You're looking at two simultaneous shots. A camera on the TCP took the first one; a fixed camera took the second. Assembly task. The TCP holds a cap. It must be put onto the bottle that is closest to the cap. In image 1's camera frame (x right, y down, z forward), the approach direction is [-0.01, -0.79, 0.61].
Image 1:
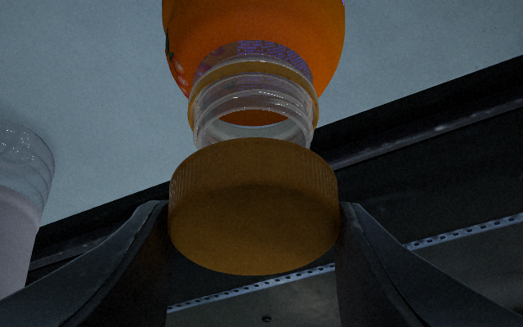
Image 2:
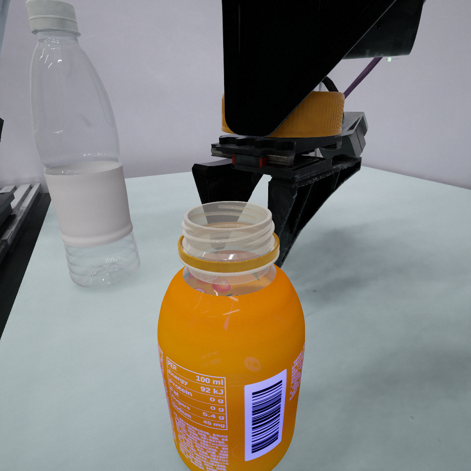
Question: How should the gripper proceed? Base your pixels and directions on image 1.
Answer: Shift the cap 18.7 mm to the far side. Then slide it straight on.
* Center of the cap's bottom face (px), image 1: (253, 192)
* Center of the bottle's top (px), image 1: (253, 145)
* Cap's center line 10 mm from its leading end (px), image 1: (254, 228)
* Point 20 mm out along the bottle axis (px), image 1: (253, 202)
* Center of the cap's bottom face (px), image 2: (280, 130)
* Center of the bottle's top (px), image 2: (228, 213)
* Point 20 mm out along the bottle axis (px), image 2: (226, 159)
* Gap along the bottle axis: 29.7 mm
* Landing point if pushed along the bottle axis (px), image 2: (277, 213)
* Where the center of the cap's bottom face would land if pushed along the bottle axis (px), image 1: (253, 101)
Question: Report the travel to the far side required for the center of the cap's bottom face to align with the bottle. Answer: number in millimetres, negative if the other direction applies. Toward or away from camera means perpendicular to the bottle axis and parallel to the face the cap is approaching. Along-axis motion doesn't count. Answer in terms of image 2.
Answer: 1.2
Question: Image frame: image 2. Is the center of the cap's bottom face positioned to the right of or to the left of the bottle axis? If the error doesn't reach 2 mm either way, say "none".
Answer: Right
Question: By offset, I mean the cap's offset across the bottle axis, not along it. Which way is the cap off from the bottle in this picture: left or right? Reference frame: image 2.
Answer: right
